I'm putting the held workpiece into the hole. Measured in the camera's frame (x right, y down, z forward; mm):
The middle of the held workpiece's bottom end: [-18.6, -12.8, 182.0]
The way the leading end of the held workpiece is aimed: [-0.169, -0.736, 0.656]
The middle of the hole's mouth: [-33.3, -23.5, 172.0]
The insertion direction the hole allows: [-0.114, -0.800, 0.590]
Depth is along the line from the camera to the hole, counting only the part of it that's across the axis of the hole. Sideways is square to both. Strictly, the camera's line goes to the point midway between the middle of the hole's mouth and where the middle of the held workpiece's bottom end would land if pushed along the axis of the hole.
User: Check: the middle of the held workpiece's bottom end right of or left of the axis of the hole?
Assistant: Right

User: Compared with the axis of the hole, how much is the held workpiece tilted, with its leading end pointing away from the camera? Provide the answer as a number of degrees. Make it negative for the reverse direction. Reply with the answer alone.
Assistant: 6

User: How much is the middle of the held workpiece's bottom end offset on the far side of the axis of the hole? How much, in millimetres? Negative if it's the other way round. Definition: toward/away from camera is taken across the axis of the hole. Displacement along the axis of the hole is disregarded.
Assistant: 13

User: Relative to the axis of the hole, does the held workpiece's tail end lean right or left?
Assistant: Right
